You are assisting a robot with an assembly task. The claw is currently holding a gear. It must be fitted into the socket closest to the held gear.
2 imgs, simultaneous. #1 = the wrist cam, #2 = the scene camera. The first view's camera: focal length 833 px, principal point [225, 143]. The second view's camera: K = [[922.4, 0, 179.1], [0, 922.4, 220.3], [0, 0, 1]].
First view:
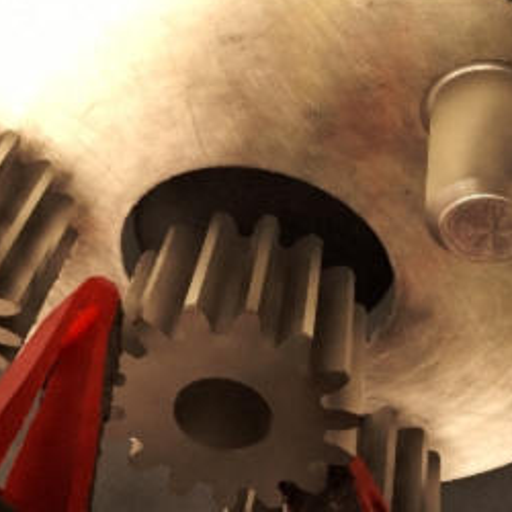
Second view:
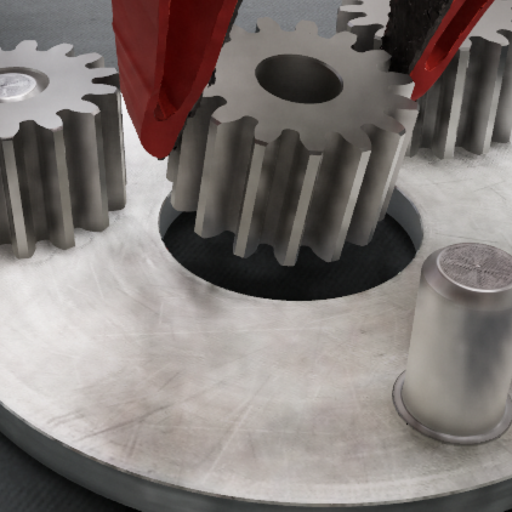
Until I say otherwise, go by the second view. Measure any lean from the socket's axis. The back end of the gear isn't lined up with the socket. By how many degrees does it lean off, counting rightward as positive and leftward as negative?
+7.7°

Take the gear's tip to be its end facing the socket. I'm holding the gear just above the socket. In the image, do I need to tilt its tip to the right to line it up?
Yes

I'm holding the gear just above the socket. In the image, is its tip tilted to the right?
No

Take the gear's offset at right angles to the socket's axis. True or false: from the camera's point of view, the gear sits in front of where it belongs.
False

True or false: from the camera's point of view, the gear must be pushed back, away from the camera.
False

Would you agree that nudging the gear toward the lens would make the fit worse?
No

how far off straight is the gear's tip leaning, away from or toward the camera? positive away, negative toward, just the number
+7.1°

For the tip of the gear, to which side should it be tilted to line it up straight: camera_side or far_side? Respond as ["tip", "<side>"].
["tip", "camera_side"]

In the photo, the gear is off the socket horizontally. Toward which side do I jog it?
The right side
